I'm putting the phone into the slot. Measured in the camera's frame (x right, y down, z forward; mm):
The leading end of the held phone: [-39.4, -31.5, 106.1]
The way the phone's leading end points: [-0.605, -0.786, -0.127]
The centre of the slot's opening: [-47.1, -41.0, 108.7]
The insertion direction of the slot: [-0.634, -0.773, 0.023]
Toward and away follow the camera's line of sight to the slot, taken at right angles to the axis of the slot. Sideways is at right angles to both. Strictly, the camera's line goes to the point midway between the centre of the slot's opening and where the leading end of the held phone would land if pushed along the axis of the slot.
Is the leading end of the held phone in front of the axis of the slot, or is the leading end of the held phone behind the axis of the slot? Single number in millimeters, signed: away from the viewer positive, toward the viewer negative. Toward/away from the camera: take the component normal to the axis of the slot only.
-2.3

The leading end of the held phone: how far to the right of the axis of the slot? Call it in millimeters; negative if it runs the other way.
-0.4

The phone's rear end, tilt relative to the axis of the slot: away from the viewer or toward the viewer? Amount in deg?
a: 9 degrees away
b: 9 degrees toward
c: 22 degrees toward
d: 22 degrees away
a
